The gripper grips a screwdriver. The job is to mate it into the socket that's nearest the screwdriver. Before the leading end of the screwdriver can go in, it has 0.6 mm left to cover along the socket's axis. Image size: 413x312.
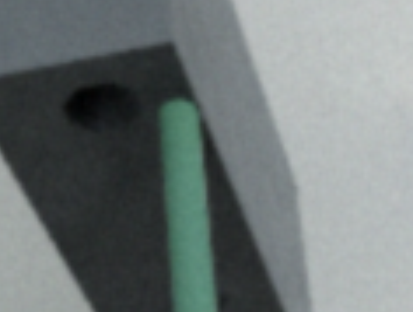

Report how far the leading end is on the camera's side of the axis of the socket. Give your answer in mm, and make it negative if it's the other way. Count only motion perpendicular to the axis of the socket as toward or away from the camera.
-0.7
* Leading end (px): x=179, y=111
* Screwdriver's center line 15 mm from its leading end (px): x=188, y=224
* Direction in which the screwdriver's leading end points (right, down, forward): [-0.06, -0.73, 0.68]
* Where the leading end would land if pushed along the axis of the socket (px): x=178, y=106
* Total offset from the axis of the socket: 9.0 mm
